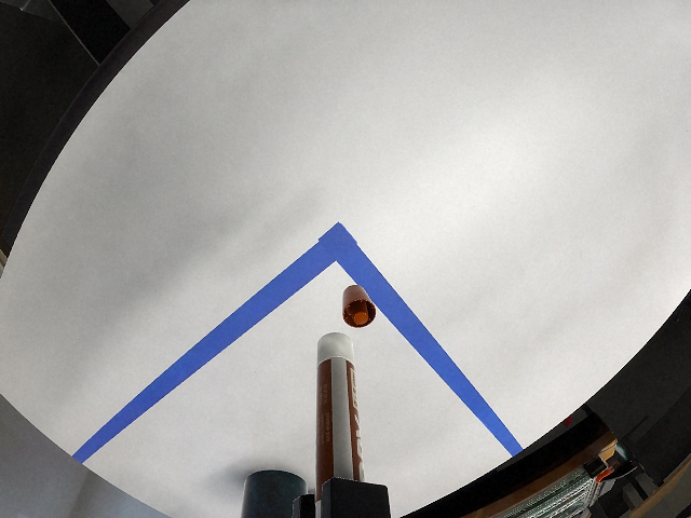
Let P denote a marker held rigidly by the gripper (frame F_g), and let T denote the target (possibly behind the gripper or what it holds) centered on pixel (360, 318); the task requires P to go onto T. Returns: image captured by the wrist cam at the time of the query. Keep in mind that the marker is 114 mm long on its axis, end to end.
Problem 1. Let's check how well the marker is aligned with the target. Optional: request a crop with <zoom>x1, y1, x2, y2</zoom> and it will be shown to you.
<zoom>260, 290, 370, 400</zoom>
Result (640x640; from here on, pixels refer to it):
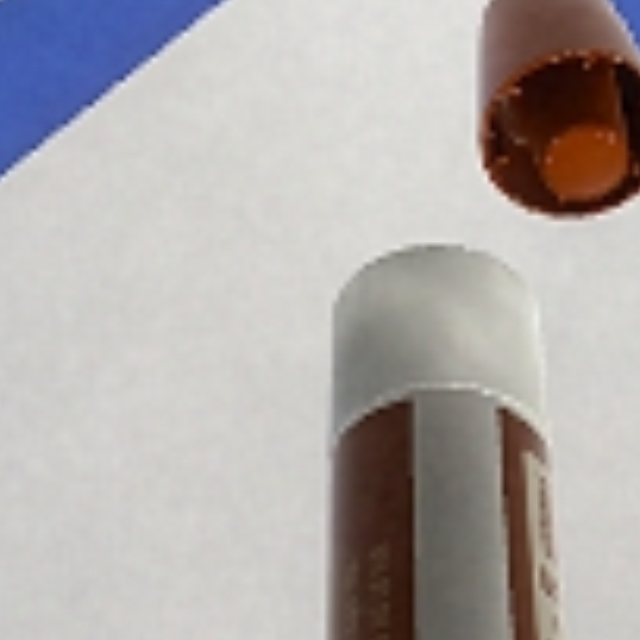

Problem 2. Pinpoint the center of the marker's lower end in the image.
(435, 318)

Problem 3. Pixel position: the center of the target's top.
(585, 165)

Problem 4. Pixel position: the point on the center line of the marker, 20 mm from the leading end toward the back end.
(440, 494)

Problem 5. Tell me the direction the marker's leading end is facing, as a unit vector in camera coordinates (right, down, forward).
[-0.04, -0.50, 0.87]

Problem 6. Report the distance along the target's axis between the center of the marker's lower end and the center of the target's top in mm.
19.9 mm

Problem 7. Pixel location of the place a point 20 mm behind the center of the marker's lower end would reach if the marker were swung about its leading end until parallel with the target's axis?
(455, 468)

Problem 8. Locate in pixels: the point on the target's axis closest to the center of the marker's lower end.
(618, 285)

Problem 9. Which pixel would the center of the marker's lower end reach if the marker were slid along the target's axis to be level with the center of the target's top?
(419, 194)

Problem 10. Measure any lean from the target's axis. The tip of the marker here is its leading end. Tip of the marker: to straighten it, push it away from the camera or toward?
Away

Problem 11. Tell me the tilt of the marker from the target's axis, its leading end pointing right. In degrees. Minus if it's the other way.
+4.7

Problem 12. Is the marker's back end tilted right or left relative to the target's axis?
Left
